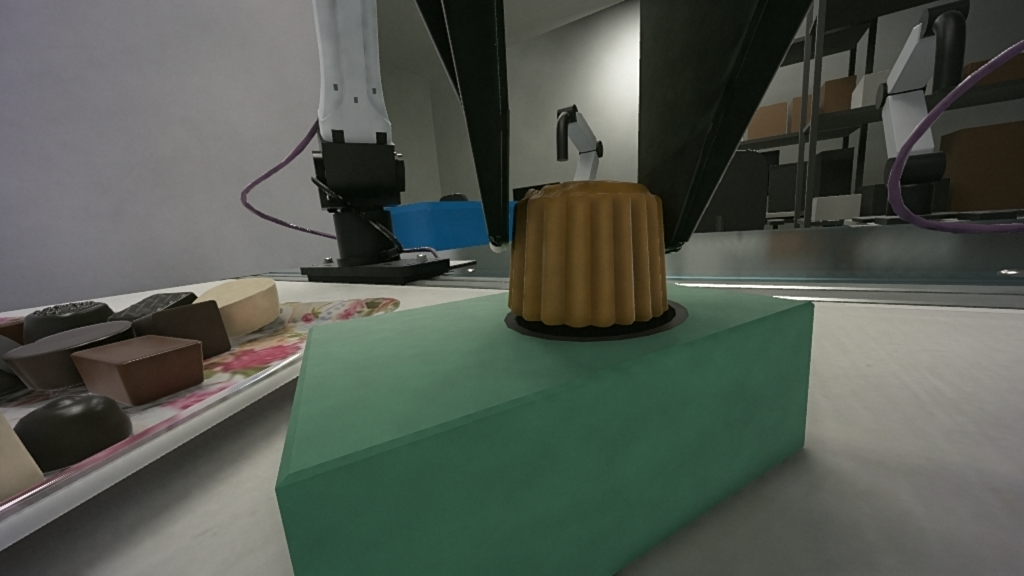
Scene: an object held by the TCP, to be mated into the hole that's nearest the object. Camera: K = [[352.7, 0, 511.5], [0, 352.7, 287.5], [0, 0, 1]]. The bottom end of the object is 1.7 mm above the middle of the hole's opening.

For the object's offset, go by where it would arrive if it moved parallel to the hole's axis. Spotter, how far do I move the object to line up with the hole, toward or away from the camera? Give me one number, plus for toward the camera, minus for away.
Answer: -1.8 mm

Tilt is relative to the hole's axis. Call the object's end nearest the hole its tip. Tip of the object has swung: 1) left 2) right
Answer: 1

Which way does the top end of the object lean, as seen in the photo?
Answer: Right
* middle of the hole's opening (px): (592, 311)
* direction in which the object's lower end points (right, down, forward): [0.03, 0.98, 0.18]
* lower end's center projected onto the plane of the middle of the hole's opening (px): (586, 314)
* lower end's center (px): (585, 305)
